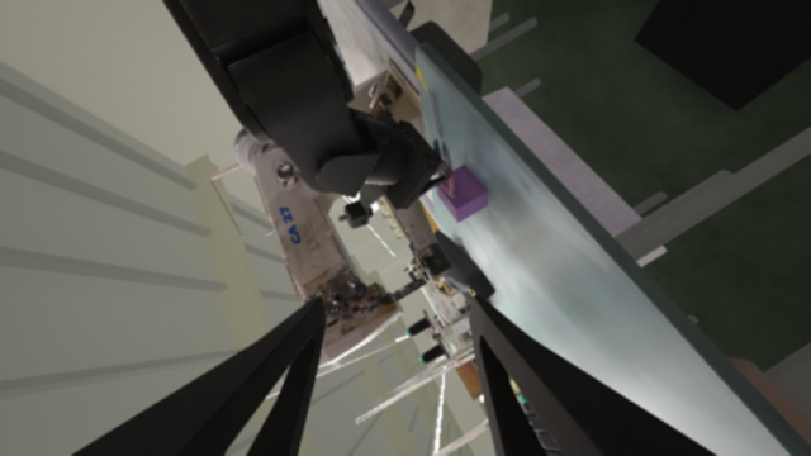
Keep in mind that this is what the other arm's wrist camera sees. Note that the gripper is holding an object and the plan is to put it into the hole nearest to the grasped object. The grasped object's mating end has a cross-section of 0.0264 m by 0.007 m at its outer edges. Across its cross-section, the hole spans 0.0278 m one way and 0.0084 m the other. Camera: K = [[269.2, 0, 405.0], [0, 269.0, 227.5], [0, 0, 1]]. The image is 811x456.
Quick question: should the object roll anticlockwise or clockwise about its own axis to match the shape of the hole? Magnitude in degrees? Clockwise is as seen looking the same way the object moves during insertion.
14 degrees clockwise

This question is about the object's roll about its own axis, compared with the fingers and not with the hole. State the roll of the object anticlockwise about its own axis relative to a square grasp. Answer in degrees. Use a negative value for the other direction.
11

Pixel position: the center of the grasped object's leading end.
(448, 190)

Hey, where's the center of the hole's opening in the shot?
(448, 191)

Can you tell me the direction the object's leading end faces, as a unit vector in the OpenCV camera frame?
[0.25, 0.46, 0.85]

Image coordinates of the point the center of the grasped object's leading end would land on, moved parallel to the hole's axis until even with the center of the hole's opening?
(448, 191)

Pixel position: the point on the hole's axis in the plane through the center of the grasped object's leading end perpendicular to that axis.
(448, 190)

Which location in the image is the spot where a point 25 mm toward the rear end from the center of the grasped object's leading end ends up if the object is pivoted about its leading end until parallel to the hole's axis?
(446, 180)
